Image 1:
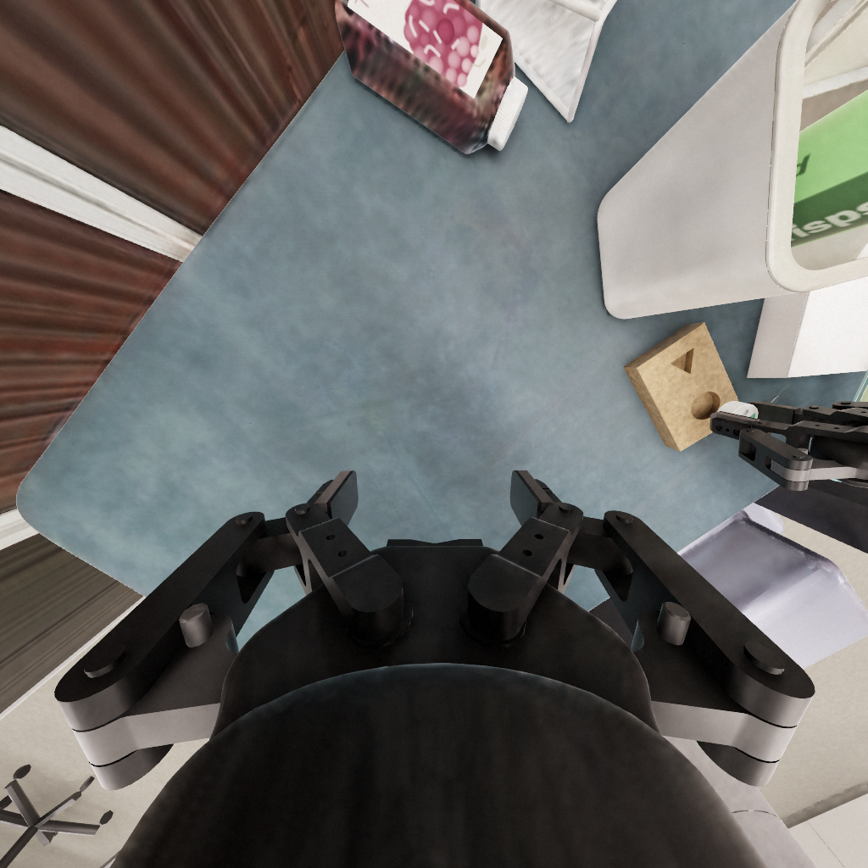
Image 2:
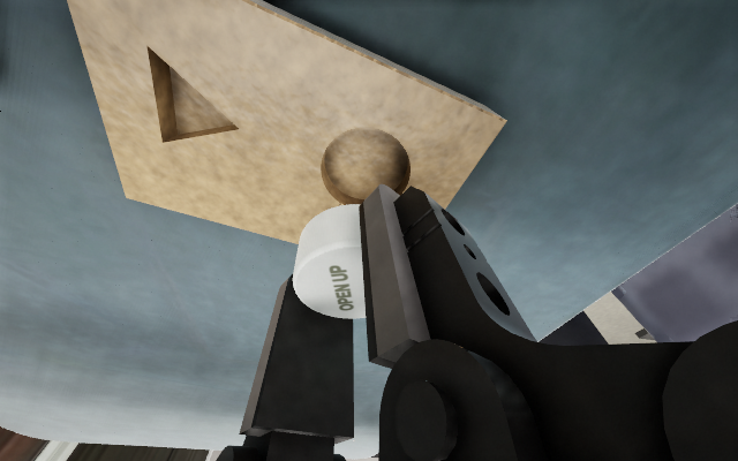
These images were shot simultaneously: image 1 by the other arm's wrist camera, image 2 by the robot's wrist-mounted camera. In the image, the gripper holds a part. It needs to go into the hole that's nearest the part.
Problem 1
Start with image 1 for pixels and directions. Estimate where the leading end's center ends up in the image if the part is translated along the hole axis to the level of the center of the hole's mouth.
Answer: (699, 409)
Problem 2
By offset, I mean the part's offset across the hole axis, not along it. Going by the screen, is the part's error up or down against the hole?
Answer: The error is down on the screen.
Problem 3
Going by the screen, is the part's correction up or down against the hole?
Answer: The correction is up on the screen.
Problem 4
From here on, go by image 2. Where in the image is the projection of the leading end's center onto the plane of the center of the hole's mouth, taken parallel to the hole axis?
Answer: (359, 191)
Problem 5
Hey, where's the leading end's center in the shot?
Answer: (354, 248)
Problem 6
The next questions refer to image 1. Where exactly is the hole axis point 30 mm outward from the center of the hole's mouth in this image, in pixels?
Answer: (733, 410)
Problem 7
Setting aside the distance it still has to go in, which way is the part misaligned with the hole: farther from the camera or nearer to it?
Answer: Nearer
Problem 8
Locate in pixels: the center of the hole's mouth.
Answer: (705, 405)
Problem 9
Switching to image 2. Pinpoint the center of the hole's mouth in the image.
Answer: (365, 173)
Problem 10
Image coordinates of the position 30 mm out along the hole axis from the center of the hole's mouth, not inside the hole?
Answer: (363, 223)
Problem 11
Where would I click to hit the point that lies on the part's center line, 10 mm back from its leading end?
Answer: (355, 275)
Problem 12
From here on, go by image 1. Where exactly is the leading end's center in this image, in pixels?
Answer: (728, 415)
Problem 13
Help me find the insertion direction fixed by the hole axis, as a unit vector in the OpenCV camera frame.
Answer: [-0.01, -0.27, 0.96]
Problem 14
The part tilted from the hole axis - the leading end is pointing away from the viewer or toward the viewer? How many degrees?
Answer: 3.7° toward
